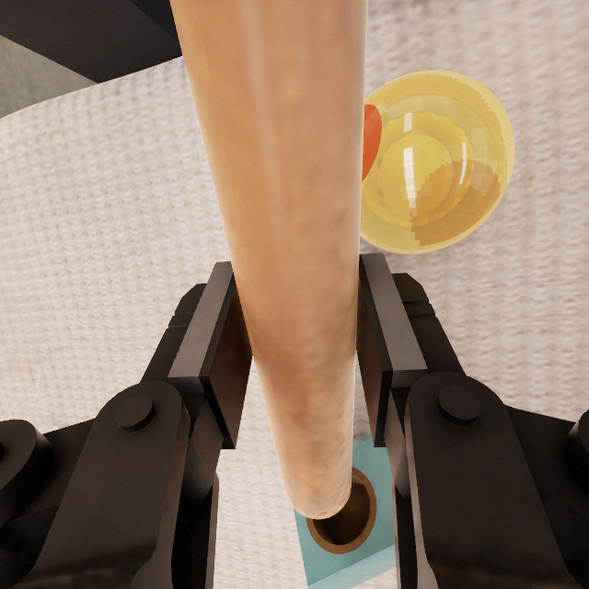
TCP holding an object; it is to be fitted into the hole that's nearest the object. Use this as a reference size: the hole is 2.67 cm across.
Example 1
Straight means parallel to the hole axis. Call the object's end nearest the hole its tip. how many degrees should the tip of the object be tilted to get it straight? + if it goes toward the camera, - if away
+18.8°
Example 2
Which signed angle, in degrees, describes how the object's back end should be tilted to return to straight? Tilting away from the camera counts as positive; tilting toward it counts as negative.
+18.8°
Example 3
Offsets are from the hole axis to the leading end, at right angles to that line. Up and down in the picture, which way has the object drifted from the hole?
Up
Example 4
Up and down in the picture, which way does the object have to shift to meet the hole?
Down
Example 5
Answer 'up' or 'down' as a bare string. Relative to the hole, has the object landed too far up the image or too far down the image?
up
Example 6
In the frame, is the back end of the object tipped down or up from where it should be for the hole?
up
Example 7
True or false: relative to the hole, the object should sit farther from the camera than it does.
False
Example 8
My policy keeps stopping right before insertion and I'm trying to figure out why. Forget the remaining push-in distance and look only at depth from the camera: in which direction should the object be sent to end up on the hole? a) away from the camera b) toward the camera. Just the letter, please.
b
